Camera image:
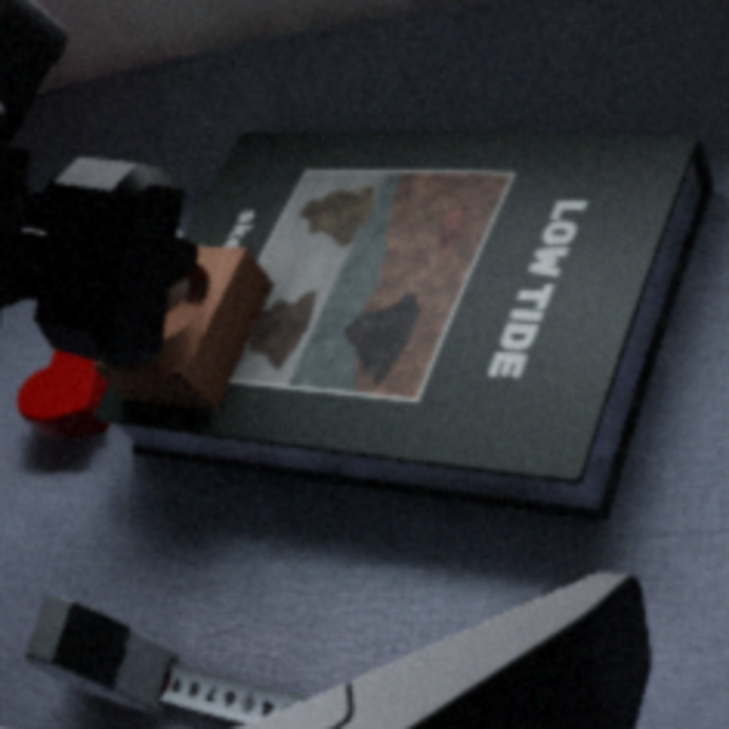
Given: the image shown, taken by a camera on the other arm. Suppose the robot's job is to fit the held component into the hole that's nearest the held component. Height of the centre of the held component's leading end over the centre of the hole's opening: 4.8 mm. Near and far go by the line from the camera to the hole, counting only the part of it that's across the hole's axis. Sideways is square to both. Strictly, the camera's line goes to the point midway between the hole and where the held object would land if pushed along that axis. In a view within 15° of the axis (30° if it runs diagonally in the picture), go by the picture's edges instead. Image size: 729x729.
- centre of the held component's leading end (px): [168, 295]
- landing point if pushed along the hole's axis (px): [174, 302]
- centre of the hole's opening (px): [172, 300]
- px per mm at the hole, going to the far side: 1.4
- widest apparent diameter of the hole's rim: 92 px
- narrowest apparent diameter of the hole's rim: 53 px
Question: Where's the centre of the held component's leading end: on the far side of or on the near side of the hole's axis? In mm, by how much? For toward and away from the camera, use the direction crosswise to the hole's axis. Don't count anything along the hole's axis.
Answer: Hard to tell from this view: somewhere between 6.0 mm to the near side and 3.0 mm to the far side. A closer look or another angle would help.
